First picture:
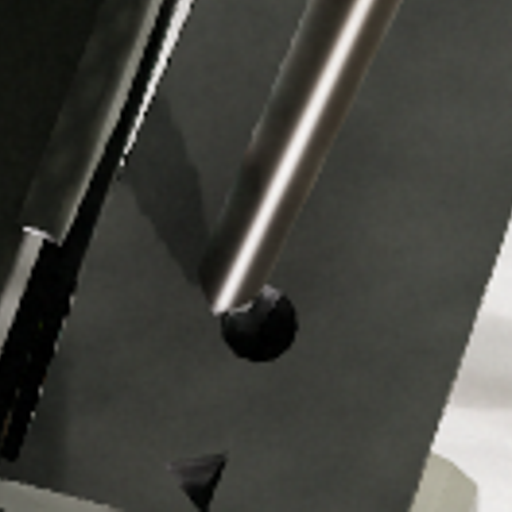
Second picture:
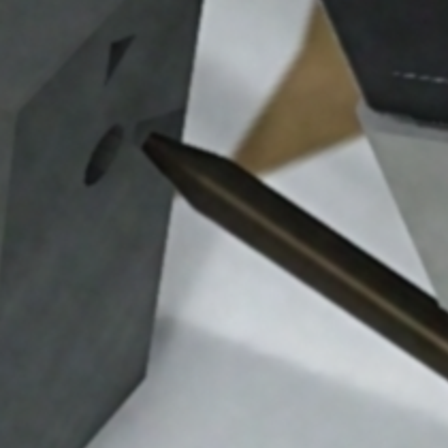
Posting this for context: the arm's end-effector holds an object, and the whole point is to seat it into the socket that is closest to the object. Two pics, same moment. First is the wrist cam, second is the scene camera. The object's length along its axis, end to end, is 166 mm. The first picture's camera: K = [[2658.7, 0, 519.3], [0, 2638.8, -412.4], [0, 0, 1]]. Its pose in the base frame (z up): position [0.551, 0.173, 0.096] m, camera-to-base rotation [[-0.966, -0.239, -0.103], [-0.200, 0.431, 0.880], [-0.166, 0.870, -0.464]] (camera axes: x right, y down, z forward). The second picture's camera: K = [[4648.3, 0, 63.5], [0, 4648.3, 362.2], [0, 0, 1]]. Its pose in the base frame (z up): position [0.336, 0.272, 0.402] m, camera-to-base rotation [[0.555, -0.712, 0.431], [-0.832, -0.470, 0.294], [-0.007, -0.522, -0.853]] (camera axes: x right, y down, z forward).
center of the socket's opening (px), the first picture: (259, 323)
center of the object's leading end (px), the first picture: (219, 302)
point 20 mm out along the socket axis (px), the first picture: (288, 276)
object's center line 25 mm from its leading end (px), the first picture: (268, 191)
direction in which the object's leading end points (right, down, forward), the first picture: [-0.24, 0.56, 0.79]
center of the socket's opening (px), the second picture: (104, 154)
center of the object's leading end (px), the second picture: (147, 140)
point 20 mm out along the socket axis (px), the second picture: (289, 256)
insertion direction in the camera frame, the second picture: [-0.83, -0.47, 0.29]
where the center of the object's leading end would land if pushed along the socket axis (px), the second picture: (126, 129)
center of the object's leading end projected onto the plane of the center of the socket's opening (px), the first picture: (217, 307)
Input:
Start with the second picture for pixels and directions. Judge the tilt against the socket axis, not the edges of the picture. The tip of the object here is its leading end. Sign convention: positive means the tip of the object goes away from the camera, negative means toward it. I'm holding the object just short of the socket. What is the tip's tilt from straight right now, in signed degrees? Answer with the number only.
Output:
-7.4
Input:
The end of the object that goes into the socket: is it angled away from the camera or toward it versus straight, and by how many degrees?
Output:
Toward the camera, 7.4°
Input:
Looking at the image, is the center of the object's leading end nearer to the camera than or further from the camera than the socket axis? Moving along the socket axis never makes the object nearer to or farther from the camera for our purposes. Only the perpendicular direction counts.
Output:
further
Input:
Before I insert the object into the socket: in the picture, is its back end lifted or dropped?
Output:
Dropped
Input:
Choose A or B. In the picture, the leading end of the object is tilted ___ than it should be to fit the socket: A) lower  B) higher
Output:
B
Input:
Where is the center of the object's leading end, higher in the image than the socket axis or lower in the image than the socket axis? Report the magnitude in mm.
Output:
3.0 mm higher
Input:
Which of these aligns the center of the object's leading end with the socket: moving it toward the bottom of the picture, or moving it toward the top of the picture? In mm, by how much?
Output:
3.0 mm down
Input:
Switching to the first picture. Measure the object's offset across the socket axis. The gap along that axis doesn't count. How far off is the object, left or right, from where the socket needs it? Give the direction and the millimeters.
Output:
3.6 mm left
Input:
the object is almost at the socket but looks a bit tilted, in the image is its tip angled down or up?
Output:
its tip is angled down.
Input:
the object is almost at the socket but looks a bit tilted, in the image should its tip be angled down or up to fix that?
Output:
its tip should be angled up.
